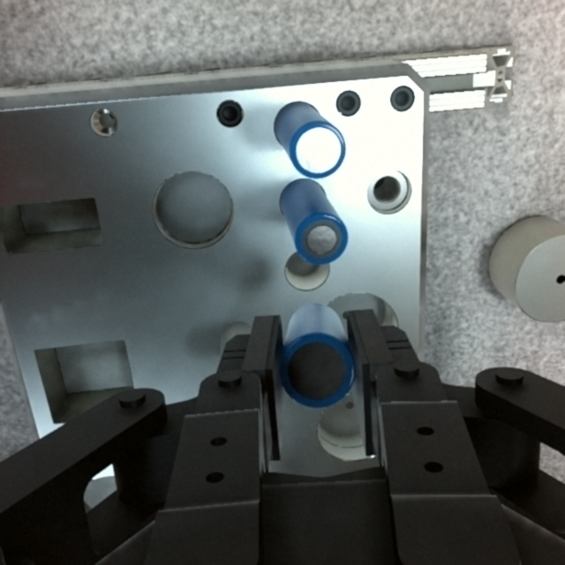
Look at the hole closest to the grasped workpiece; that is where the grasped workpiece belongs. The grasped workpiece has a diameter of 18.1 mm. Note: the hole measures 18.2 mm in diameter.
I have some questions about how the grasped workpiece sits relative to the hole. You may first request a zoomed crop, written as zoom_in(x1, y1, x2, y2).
zoom_in(190, 230, 490, 530)
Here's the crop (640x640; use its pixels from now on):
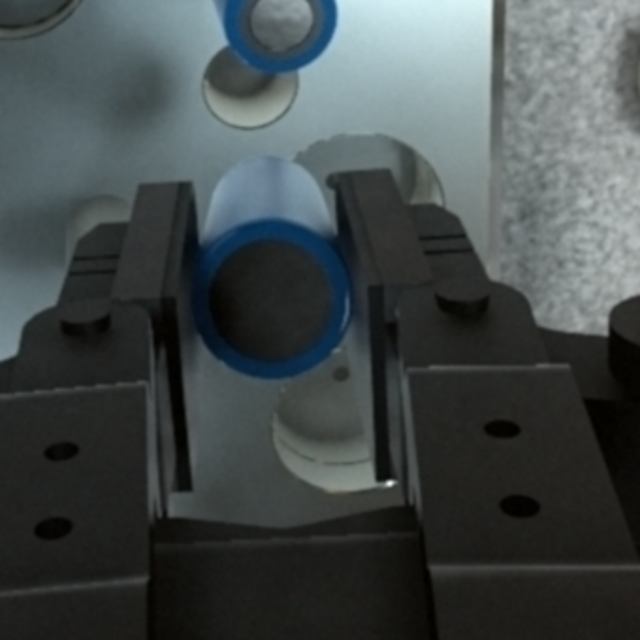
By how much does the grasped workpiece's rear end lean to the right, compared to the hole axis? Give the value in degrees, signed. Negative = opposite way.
-2
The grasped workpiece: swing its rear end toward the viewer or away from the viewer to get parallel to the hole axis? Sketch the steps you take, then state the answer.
If it were straight, the grasped workpiece would be seen about 28° from end-on
It's seen about 9° from end-on
Its rear end leans 28 - 9 = 19° toward the viewer, so its leading end points away from the viewer
So: away
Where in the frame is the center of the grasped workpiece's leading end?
(267, 211)
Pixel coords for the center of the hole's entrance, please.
(250, 84)
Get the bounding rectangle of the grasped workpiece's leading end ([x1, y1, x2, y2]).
[210, 155, 324, 268]
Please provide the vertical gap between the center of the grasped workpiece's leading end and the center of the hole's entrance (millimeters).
54.7 mm
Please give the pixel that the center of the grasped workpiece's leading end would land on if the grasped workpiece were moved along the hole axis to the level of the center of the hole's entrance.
(224, 86)
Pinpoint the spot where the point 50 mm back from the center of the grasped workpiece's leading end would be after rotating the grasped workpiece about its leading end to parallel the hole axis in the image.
(330, 395)
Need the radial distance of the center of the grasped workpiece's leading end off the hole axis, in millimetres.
5.2 mm
